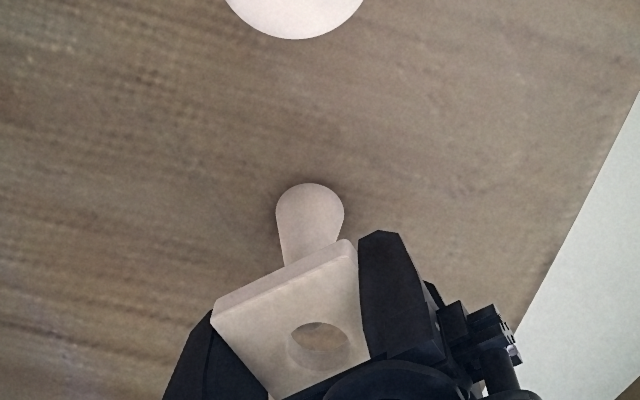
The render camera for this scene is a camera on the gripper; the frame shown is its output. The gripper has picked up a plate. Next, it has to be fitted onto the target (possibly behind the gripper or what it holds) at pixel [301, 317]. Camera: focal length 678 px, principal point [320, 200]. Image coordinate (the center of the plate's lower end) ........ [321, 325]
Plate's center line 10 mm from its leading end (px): [319, 348]
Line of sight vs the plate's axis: 38°
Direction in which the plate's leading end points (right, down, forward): [0.04, -0.47, 0.88]

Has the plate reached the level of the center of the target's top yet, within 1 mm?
Yes
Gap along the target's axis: 0.9 mm
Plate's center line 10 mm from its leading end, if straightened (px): [320, 348]
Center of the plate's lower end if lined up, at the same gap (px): [301, 319]
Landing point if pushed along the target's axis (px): [321, 323]

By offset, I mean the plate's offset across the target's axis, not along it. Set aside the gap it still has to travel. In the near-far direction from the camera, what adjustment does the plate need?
Move it nearer the camera.

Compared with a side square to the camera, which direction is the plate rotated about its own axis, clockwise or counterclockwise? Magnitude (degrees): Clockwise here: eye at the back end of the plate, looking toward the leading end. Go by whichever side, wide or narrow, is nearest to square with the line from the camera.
34° counterclockwise

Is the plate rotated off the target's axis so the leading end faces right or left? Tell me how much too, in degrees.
1° right

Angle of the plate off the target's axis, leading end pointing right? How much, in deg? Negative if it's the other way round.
1

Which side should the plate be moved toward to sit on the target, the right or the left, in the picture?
left

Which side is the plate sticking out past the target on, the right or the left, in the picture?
right
